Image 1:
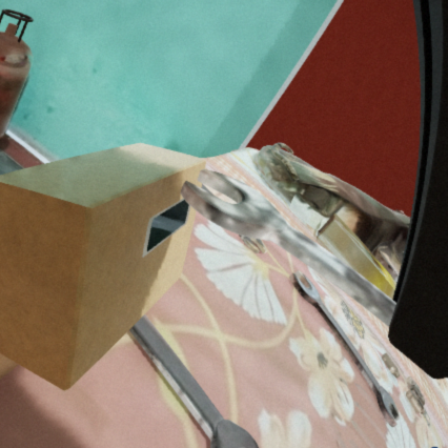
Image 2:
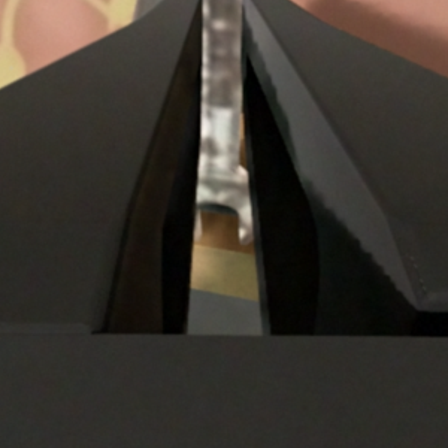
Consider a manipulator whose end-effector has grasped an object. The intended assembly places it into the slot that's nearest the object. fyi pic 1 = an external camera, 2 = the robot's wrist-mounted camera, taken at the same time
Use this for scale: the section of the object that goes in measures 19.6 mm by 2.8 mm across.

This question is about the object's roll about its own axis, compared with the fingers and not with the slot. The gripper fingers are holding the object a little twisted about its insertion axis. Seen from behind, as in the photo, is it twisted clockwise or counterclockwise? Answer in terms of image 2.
Clockwise
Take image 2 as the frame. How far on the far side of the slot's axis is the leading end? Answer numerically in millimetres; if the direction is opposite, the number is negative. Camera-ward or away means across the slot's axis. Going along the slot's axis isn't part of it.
-11.6
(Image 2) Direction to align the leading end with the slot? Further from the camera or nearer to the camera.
further
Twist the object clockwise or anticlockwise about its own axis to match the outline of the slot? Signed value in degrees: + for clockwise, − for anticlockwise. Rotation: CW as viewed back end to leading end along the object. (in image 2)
+7
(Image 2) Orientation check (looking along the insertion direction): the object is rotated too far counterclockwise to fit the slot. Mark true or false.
True
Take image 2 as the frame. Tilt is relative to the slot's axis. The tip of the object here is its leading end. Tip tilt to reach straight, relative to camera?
9° away from the camera.
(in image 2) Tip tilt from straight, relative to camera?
9° toward the camera.
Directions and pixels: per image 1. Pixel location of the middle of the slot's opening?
[171, 221]
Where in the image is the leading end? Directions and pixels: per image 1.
[191, 179]
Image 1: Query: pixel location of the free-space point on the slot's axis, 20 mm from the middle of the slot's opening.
[256, 252]
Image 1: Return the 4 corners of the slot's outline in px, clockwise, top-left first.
[152, 219], [190, 195], [185, 223], [146, 252]
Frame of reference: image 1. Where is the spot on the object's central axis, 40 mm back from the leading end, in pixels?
[361, 289]
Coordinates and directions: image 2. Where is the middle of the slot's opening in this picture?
[216, 195]
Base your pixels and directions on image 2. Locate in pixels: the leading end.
[218, 238]
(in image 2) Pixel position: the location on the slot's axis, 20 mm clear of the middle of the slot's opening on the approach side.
[208, 140]
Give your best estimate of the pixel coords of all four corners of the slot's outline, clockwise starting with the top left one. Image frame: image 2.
[171, 173], [270, 187], [266, 219], [163, 202]
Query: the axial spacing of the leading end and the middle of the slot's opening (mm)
3.5 mm
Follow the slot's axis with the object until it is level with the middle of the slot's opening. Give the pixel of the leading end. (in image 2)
[219, 247]
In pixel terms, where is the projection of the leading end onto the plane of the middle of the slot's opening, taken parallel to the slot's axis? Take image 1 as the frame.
[175, 174]
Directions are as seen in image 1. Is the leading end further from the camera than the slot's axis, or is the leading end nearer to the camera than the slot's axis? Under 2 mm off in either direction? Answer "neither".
nearer
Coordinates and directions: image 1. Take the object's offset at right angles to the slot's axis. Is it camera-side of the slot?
Yes.
